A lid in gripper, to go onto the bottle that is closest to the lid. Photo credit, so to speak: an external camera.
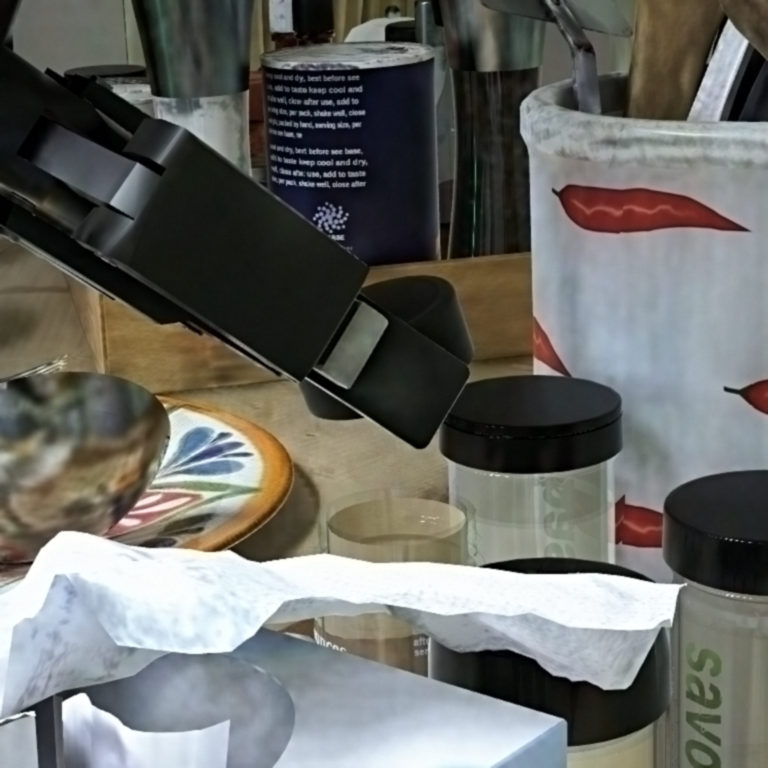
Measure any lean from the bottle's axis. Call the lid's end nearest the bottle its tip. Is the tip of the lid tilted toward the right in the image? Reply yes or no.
yes
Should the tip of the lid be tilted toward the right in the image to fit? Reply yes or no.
no
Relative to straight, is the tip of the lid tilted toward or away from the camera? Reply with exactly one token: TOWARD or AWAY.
AWAY
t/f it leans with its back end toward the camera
true
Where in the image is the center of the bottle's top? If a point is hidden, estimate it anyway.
(396, 513)
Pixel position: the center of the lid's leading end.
(390, 377)
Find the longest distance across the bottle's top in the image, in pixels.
157 px
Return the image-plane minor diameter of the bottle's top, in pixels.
53 px
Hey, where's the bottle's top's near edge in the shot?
(397, 541)
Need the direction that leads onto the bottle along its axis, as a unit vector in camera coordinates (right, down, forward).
[0.04, 0.96, 0.28]
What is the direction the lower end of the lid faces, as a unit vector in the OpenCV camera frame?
[0.33, 0.87, 0.36]
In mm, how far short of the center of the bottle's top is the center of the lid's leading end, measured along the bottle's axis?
33.1 mm
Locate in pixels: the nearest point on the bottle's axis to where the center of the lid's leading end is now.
(391, 377)
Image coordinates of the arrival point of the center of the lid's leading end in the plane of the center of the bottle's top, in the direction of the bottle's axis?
(396, 513)
